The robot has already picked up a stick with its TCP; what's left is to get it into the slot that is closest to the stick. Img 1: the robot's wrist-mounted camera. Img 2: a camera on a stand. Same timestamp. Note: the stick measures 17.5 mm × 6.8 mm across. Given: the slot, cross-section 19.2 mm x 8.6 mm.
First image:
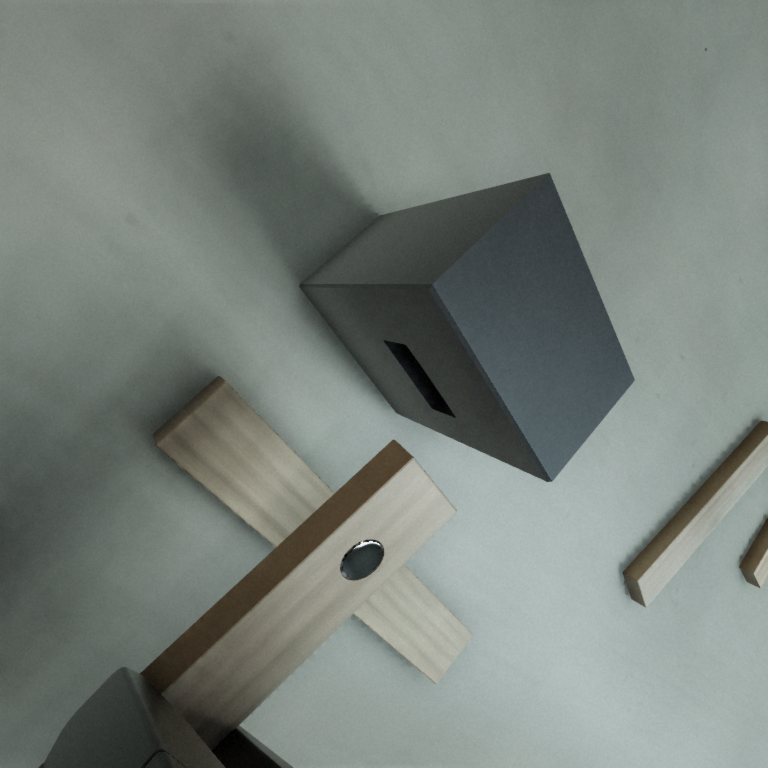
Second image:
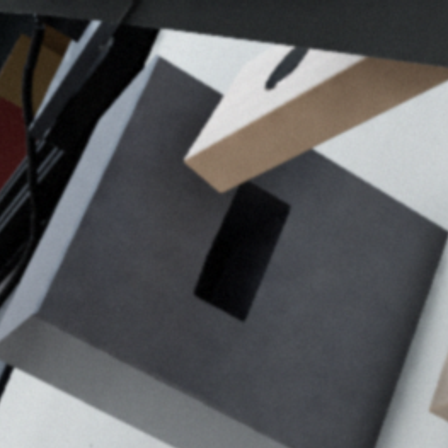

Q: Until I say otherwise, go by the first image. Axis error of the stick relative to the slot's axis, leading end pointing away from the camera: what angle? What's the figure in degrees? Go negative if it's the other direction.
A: -7
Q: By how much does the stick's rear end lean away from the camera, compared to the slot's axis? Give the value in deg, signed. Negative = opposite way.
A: 7
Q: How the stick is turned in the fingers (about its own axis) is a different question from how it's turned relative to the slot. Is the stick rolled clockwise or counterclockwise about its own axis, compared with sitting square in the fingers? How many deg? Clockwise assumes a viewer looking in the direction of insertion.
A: clockwise, 7 degrees
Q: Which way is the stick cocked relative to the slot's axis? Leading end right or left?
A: right
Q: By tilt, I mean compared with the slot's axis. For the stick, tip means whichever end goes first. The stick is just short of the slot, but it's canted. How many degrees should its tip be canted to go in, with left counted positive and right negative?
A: +4°
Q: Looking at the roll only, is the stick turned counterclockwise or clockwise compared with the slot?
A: clockwise
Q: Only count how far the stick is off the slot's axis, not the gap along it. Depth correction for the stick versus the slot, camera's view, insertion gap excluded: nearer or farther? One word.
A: farther
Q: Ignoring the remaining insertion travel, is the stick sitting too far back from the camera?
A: No.
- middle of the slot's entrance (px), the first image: (420, 379)
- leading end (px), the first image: (427, 475)
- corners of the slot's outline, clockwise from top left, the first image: (382, 339), (406, 344), (457, 418), (432, 408)
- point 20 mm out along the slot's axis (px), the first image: (347, 454)
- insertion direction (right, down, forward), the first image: [0.69, -0.68, 0.25]
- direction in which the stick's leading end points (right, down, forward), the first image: [0.74, -0.66, 0.13]
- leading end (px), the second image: (232, 128)
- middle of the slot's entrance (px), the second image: (242, 248)
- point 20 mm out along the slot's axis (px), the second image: (308, 206)
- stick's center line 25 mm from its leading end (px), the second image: (345, 63)
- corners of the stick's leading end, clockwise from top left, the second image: (243, 64), (279, 97), (220, 195), (181, 161)
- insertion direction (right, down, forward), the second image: [-0.42, 0.20, 0.88]
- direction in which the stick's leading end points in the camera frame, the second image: [-0.53, 0.15, 0.83]
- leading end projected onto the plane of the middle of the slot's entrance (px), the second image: (193, 162)
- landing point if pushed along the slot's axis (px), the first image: (476, 421)
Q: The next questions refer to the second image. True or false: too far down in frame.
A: False
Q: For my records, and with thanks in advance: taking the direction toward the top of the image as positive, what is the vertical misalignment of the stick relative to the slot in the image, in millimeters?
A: +11.4 mm
